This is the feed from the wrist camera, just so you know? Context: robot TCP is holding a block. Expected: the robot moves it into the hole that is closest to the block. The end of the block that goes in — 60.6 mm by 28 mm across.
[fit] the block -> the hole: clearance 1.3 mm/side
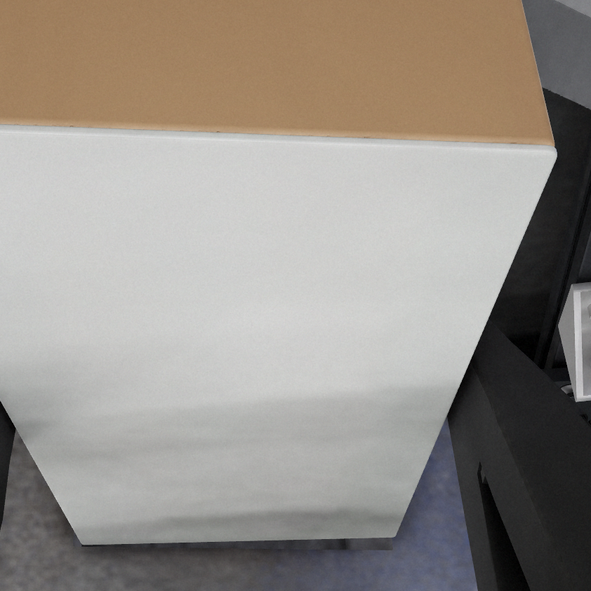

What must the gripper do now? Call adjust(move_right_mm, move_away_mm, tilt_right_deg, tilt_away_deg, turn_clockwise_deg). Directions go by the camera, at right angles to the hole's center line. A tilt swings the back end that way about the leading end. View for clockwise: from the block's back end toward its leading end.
adjust(-0.3, 1.7, 7, 3, 0)

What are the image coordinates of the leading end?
[238, 472]

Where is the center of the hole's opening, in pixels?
[236, 475]

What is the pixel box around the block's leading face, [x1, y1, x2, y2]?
[81, 406, 395, 545]

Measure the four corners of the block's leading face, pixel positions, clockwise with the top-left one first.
[90, 411], [382, 406], [395, 537], [81, 545]

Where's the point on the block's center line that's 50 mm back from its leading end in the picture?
[238, 349]

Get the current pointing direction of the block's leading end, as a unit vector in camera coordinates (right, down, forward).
[-0.04, 0.48, 0.88]

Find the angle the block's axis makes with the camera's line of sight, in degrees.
22 degrees

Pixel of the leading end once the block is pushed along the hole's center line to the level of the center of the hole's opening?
[235, 483]
